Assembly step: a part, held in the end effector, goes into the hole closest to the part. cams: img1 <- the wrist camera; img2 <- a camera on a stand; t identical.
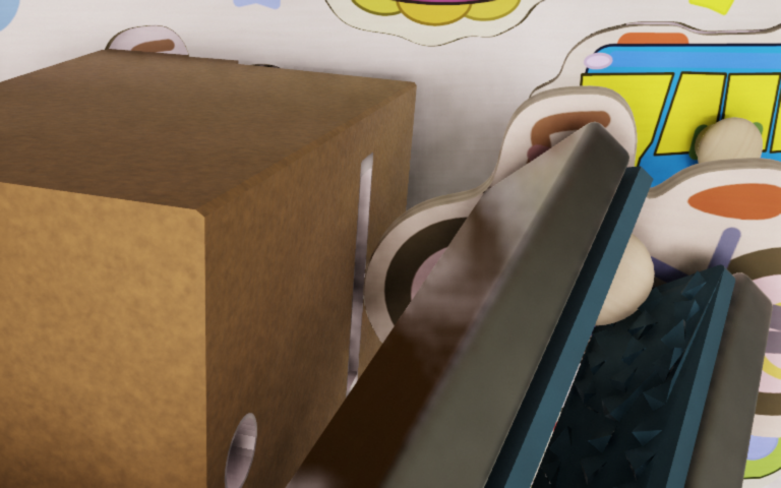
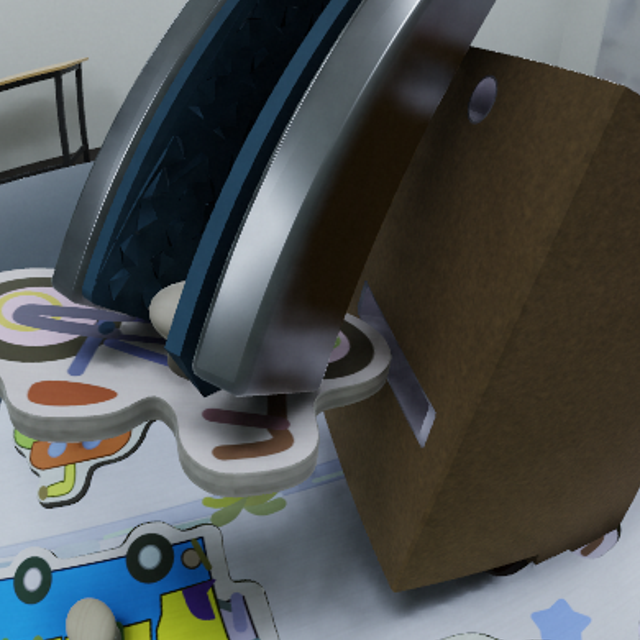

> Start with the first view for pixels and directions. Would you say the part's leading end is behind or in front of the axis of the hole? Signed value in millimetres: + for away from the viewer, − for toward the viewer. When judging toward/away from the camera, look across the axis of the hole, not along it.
-1.8
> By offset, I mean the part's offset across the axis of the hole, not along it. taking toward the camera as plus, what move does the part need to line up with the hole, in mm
-1.8 mm
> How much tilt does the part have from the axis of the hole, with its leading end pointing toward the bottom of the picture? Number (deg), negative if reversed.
-1
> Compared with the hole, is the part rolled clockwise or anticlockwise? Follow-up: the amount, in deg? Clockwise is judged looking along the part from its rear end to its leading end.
anticlockwise, 9°
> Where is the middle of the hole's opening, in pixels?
(359, 282)
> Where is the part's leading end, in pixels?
(365, 281)
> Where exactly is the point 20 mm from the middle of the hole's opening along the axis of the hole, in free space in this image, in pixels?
(495, 303)
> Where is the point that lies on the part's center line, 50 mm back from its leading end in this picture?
(730, 343)
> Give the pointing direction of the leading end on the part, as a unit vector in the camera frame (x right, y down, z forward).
[-0.98, -0.16, 0.16]
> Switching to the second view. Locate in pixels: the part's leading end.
(384, 348)
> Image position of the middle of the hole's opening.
(387, 352)
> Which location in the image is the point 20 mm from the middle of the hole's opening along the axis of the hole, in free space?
(270, 346)
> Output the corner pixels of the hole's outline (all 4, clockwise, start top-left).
(367, 285), (429, 405), (417, 438), (359, 314)
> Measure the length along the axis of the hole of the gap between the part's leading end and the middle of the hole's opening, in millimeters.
1.3 mm
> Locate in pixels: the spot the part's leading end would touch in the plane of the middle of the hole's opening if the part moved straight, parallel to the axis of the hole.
(391, 349)
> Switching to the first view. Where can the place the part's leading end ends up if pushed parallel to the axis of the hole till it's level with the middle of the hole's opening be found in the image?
(357, 280)
